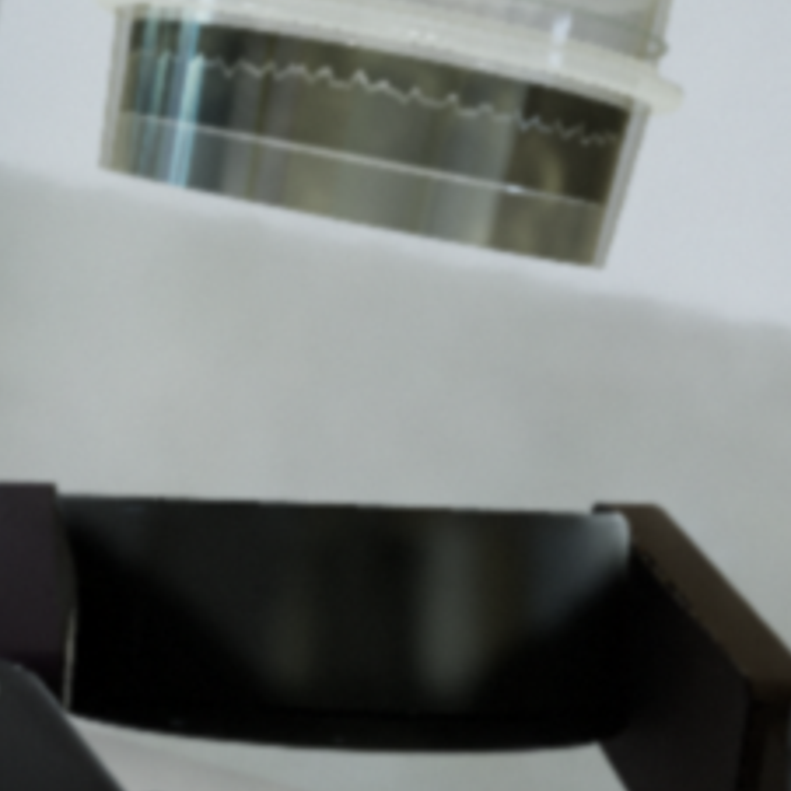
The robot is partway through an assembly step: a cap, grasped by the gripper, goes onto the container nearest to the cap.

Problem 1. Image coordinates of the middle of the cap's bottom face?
(330, 503)
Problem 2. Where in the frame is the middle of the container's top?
(345, 216)
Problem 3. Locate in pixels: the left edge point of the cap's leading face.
(49, 493)
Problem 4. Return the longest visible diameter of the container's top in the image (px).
518 px
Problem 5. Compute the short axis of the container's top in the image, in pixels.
11 px
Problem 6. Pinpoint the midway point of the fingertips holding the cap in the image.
(315, 573)
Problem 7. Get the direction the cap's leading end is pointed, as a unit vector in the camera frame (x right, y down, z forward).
[0.04, -0.98, 0.17]
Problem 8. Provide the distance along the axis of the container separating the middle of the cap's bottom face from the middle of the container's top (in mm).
27.5 mm
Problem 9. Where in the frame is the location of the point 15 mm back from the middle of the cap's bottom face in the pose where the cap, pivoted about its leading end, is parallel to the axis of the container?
(299, 654)
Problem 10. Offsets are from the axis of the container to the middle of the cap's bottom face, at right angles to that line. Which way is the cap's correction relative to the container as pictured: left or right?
Left
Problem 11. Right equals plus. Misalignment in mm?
4.0 mm
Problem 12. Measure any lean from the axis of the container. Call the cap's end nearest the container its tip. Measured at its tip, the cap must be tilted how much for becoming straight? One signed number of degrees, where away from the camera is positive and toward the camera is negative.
-10.8°
